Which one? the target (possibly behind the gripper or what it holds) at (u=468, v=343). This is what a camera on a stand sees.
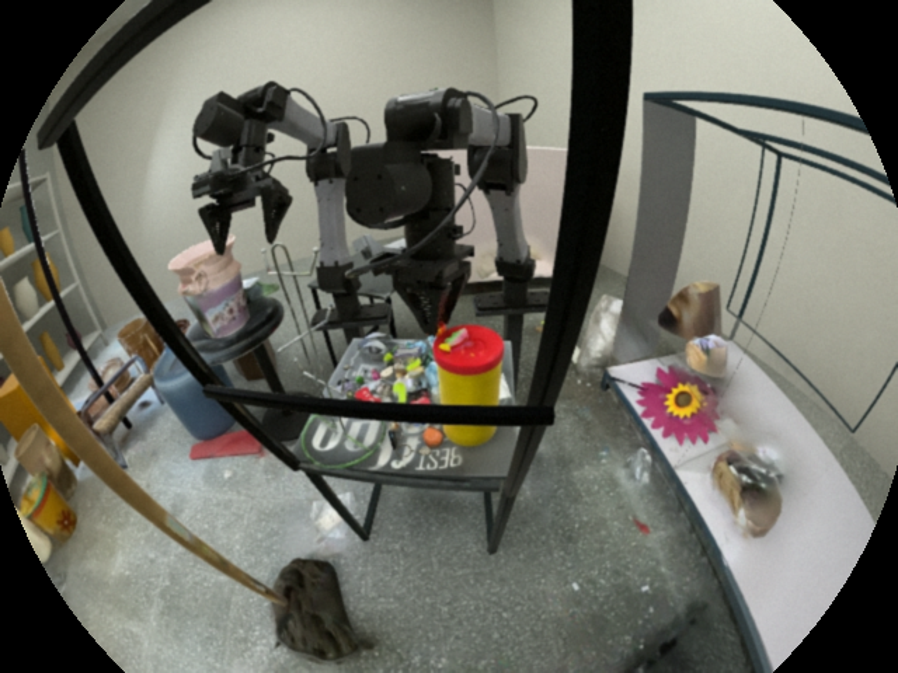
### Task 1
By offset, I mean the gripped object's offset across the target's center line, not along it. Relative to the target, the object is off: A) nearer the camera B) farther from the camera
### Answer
B
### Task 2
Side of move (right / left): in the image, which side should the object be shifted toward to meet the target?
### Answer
Right
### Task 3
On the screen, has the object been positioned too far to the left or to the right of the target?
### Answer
It has been positioned too far to the left.
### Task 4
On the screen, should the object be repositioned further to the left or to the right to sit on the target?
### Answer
It should be repositioned further to the right.
